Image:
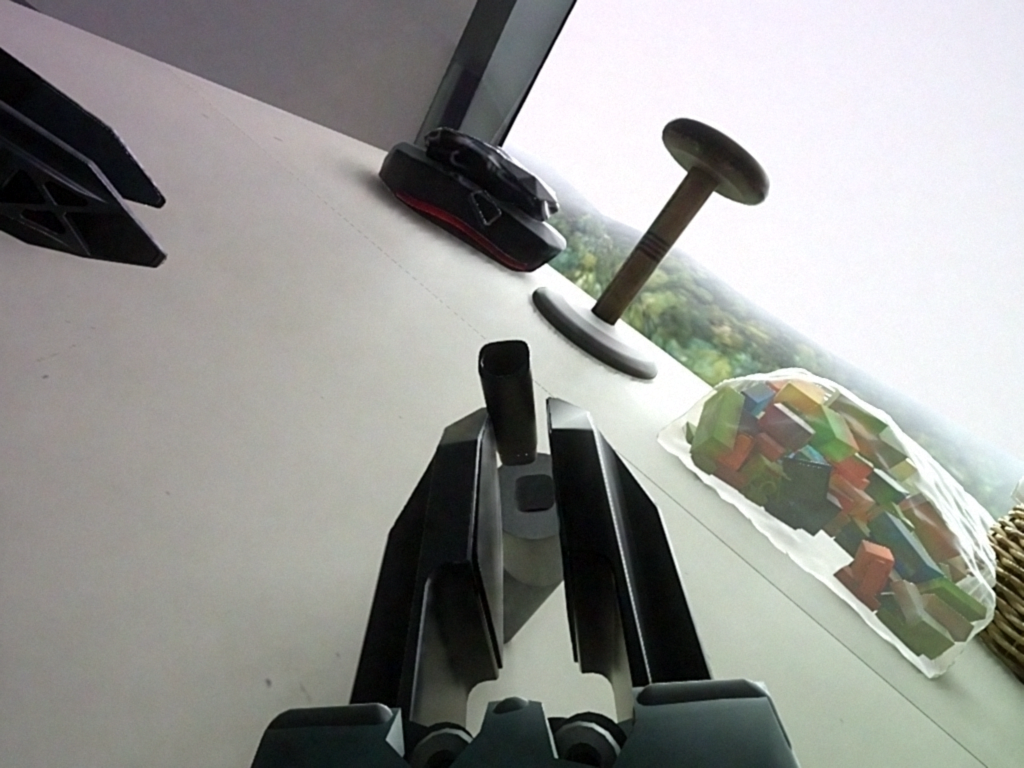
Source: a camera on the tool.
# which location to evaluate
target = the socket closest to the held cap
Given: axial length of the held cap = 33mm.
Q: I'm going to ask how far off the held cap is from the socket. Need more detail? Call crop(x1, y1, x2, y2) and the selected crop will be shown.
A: crop(390, 290, 650, 550)
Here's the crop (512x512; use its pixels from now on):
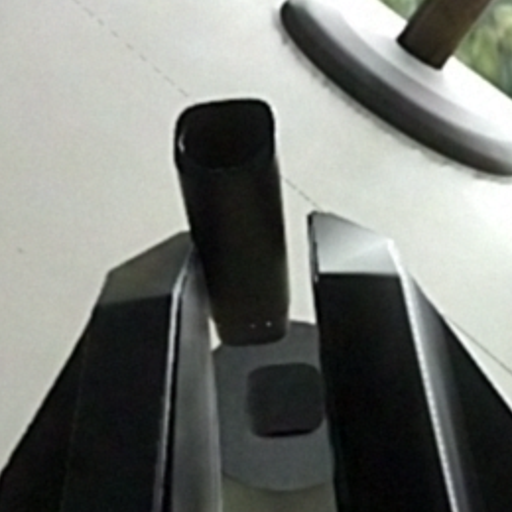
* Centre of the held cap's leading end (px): [252, 315]
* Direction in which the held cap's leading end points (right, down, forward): [0.09, 0.65, 0.75]
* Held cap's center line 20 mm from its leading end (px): [237, 216]
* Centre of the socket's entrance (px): [283, 399]
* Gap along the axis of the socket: 17.2 mm
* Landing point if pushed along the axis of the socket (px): [261, 384]

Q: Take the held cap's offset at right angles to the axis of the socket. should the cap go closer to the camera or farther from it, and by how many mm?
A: closer to the camera, 2.7 mm

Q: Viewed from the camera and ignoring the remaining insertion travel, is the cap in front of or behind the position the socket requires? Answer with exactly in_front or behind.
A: behind

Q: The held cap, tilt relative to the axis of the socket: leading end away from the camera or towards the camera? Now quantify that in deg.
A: 1° away
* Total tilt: 1°
